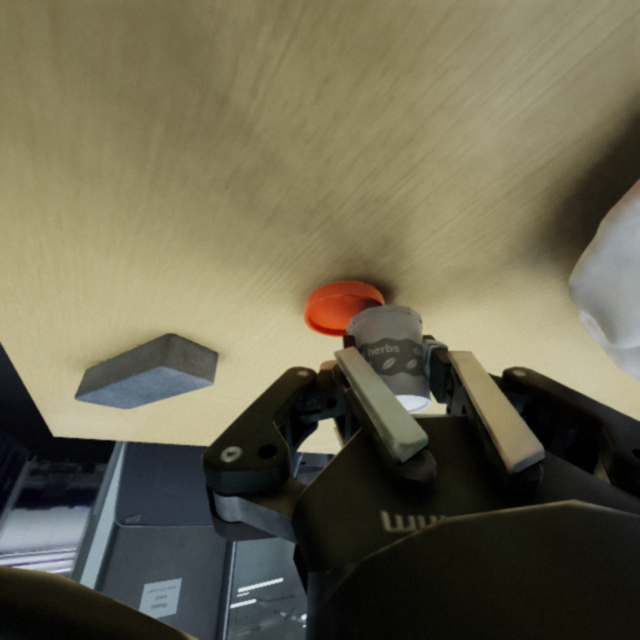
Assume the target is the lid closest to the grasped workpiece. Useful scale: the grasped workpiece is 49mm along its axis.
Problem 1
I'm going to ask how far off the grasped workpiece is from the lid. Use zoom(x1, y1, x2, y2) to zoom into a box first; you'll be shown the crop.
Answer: zoom(250, 230, 520, 500)
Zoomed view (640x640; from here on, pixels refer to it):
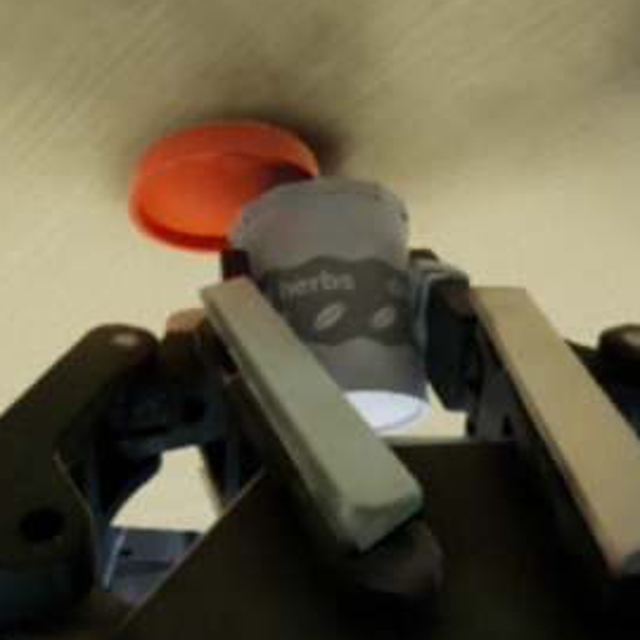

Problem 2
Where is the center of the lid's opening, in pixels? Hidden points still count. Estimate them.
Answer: [225, 208]

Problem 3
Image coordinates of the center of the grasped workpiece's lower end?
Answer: [316, 227]

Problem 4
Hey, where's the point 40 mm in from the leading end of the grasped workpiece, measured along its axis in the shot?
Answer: [337, 377]

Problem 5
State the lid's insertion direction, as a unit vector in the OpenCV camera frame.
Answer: [-0.02, -0.85, 0.52]

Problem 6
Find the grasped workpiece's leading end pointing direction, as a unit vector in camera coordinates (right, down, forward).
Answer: [0.00, -0.84, 0.54]

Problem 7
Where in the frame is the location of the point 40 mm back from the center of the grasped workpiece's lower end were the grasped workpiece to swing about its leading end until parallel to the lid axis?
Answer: [339, 378]

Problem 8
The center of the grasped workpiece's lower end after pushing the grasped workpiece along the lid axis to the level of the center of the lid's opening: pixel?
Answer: [312, 203]

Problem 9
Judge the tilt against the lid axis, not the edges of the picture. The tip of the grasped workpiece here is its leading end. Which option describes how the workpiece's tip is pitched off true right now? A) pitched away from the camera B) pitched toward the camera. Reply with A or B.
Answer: A

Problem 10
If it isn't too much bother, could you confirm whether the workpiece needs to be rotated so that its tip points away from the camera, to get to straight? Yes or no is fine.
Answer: No

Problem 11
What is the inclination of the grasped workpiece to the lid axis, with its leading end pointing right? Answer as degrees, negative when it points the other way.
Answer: +0.6
